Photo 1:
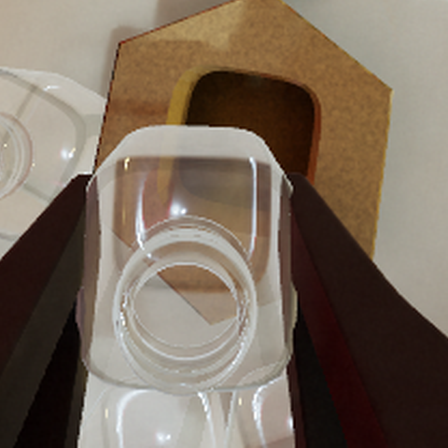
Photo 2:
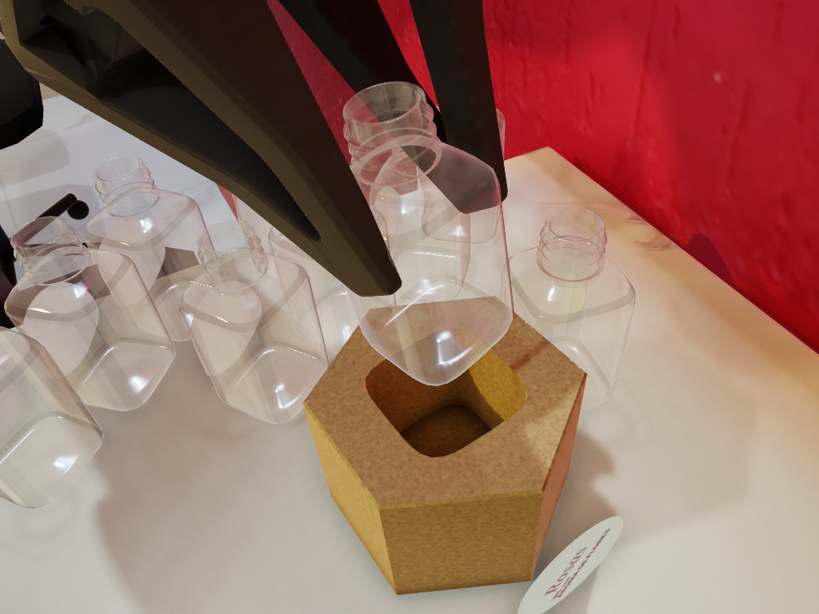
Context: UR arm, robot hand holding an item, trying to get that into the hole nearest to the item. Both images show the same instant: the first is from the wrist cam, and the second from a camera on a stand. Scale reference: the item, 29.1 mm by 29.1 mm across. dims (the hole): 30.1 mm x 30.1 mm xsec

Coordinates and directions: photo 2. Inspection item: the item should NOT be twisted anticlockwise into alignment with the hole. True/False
True

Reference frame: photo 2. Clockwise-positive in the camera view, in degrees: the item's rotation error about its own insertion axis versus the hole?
-8°

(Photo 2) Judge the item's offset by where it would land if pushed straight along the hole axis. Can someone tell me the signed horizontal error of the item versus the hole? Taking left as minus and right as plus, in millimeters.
-0.6 mm

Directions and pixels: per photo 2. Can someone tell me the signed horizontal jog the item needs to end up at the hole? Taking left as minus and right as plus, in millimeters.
+0.6 mm

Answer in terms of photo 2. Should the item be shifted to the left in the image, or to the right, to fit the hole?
It should be shifted to the right.

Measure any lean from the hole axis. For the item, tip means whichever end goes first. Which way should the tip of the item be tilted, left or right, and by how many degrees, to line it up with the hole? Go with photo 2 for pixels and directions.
Left, 7 degrees

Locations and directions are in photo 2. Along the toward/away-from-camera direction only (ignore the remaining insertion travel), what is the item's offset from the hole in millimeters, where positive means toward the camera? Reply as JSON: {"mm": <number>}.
{"mm": -13.0}

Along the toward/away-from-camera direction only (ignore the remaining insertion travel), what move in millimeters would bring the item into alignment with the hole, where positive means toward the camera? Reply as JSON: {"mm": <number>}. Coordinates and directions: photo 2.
{"mm": 13.0}

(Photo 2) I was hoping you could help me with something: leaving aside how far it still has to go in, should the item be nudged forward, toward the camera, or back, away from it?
forward
